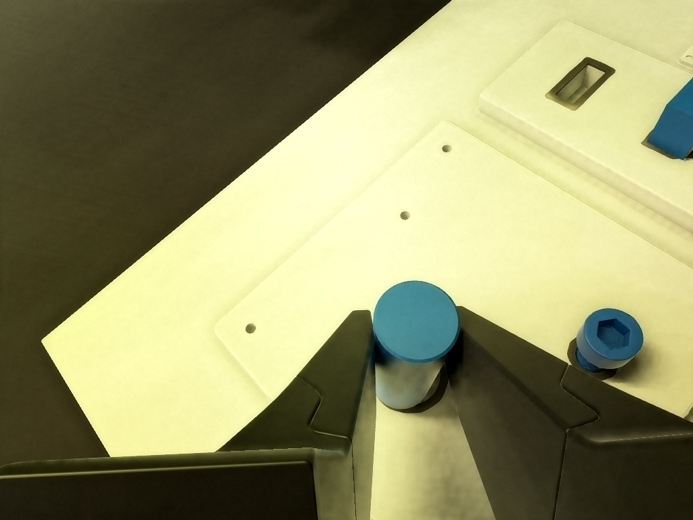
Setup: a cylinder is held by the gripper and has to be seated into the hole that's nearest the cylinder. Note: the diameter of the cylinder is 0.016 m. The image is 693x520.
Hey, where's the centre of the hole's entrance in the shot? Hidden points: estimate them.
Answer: [409, 373]
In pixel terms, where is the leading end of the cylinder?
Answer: [399, 379]
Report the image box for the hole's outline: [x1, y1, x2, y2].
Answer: [379, 344, 439, 404]
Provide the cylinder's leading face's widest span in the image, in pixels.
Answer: 60
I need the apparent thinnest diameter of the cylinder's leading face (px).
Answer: 58
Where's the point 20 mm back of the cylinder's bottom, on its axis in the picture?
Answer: [405, 360]
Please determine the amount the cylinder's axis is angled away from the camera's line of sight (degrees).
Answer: 13.2
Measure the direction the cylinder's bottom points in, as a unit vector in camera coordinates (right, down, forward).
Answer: [0.03, 0.44, 0.90]
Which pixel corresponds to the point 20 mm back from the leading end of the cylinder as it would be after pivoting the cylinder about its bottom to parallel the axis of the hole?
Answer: [392, 358]
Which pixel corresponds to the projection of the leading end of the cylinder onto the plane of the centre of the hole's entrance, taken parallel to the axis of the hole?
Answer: [400, 381]
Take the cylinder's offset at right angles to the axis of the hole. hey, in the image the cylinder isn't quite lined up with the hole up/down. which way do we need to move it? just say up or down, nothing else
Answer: up
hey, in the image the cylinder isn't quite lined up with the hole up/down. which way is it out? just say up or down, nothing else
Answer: down
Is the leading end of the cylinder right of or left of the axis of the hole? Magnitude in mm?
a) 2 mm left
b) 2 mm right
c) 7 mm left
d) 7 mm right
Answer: a
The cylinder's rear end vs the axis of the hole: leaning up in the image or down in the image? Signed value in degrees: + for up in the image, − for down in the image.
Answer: -1.5
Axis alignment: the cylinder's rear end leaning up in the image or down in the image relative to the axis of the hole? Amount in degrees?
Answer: 1.5 deg down
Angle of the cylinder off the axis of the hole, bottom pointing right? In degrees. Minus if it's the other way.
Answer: -8.2
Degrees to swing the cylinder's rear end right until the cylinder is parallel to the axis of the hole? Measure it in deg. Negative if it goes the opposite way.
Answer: -8.2
